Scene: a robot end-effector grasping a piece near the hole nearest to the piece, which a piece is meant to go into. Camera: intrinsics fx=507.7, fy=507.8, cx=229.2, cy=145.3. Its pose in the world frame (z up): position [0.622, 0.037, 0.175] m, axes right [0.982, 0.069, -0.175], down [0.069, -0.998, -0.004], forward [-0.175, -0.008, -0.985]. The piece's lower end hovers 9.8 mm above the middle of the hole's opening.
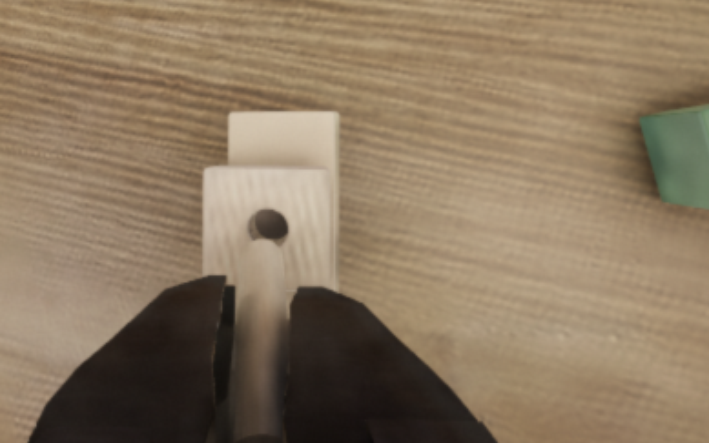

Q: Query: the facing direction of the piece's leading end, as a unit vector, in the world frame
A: [-0.13, 0.34, -0.93]
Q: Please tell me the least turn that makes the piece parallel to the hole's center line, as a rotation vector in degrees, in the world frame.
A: [-20, -8, 0]
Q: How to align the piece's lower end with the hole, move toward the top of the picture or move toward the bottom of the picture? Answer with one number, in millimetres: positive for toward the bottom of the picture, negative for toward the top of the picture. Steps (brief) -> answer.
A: Leading end at (261, 257), hole at (267, 229)
Gap along the axis ≈ 9.8 mm
Pushed straight in, it lands at (266, 248)
Its miss has a component of 18.9 px toward the bottom of the picture
Scale that way ≈ 4.24 px/mm
Offset = 18.9 / 4.24 = 4.5 mm
Final answer: -4.5
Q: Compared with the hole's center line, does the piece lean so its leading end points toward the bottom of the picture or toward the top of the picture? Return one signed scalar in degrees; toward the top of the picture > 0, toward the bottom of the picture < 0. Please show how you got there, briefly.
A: Leading end at (261, 257)
30 mm back along its center line: (262, 359)
If it were straight, that would be at (240, 296)
The difference has a component of 65.9 px toward the bottom of the picture
At about 6.26 px/mm, that's 65.9 / 6.26 = 10.5 mm
Its back end leans asin(10.5 / 30) = 20° that way, so its leading end points toward the top of the picture
Final answer: 20
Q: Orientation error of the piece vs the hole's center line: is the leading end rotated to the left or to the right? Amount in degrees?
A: 6 degrees left
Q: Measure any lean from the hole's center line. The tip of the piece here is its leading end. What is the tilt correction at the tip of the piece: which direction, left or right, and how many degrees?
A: Right, 6°
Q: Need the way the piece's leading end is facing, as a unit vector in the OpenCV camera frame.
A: [0.06, -0.35, 0.94]
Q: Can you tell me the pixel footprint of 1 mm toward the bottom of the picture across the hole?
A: 4.2
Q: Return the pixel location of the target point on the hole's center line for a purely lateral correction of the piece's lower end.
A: (263, 236)
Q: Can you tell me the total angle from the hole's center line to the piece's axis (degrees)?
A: 22
